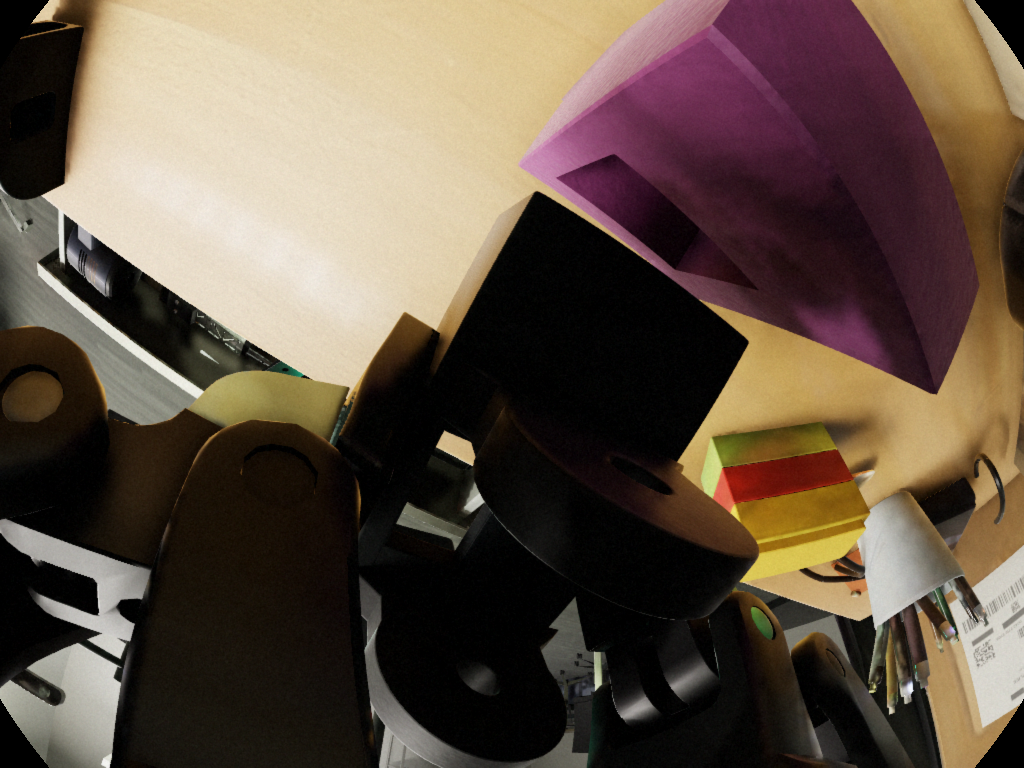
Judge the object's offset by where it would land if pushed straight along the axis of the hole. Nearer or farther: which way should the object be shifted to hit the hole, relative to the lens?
Farther

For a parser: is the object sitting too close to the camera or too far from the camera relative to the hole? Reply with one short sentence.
It is too close to the camera.

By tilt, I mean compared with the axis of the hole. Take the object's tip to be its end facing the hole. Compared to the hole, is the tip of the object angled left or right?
Left.
